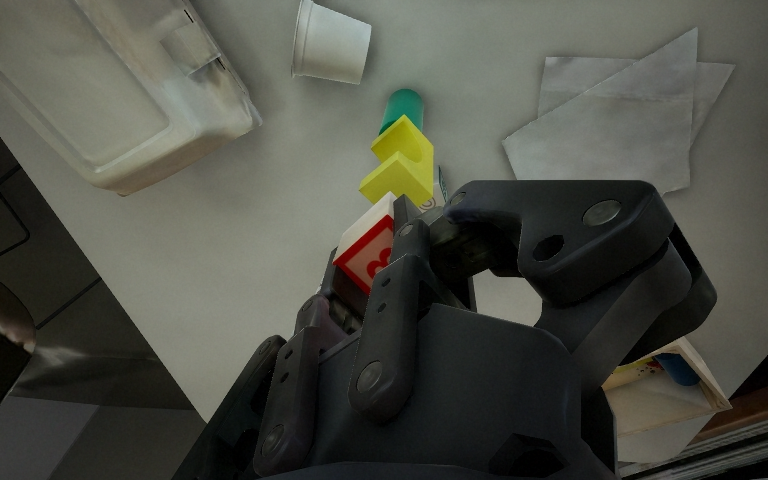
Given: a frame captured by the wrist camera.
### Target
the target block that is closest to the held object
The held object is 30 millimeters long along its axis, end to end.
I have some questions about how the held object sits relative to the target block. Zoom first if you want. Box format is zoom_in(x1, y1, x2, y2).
zoom_in(280, 110, 510, 340)
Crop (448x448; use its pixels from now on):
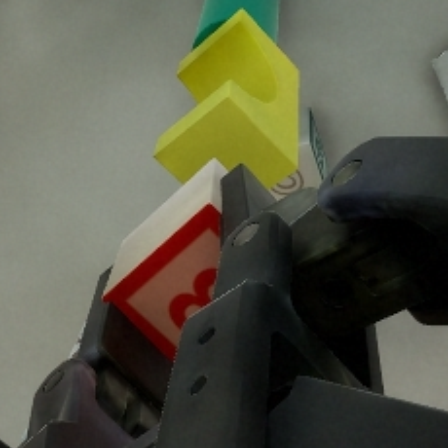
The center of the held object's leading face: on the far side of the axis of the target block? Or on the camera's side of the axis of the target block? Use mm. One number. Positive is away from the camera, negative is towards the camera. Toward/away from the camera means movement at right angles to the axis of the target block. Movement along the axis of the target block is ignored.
-2
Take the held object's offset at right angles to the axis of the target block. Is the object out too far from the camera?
No
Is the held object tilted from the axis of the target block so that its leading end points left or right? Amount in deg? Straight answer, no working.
left, 1.4 deg
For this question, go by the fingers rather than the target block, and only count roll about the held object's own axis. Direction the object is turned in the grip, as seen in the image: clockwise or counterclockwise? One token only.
counterclockwise
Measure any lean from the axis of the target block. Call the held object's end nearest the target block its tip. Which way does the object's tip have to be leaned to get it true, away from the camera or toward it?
Toward
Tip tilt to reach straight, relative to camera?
15.6° toward the camera.
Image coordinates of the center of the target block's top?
(225,162)
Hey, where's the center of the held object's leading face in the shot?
(212,244)
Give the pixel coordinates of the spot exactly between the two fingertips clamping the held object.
(200,249)
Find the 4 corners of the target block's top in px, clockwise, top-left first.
(151,157), (228,95), (300,168), (222,222)
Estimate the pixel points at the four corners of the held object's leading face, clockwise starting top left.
(121,241), (214,156), (303,247), (210,324)
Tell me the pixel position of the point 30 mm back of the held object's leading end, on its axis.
(207,303)
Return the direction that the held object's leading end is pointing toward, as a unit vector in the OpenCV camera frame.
[0.04, -0.40, 0.92]
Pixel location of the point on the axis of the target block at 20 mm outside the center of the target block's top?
(218,204)
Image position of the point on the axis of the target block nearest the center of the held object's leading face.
(212,251)
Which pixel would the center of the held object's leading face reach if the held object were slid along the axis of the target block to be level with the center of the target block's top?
(225,156)
